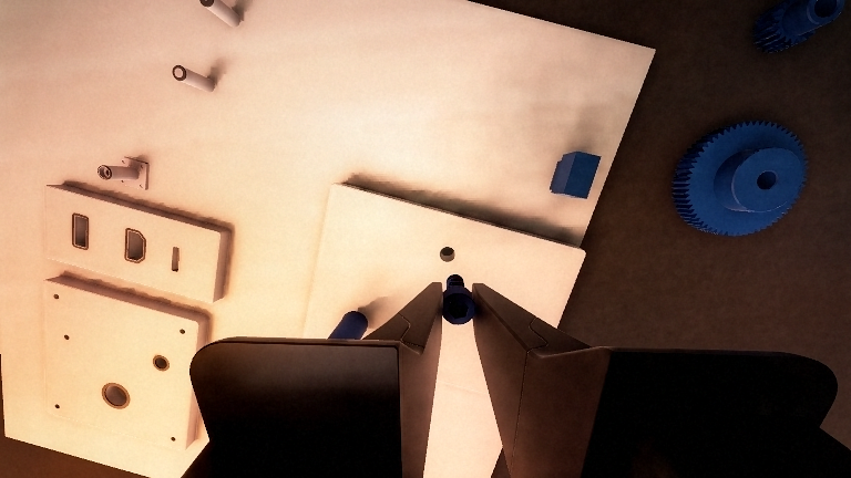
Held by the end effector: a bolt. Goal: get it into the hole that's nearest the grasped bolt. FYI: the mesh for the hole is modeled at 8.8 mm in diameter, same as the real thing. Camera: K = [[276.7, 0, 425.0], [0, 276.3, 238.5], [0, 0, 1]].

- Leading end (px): (454, 282)
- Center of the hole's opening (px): (447, 254)
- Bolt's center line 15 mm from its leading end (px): (456, 294)
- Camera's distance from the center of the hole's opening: 16.2 cm
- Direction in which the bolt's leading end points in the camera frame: [0.06, -0.19, 0.98]
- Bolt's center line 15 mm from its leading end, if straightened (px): (456, 294)
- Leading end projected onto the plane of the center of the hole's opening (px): (452, 262)
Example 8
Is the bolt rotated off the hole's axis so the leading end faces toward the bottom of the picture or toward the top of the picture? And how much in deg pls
0 degrees
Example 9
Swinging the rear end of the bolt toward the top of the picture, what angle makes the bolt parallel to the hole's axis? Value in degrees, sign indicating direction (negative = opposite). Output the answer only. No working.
0
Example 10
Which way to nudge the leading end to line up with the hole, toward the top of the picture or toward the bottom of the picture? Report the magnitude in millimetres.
4.5 mm up
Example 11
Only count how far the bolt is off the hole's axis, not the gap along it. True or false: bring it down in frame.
False
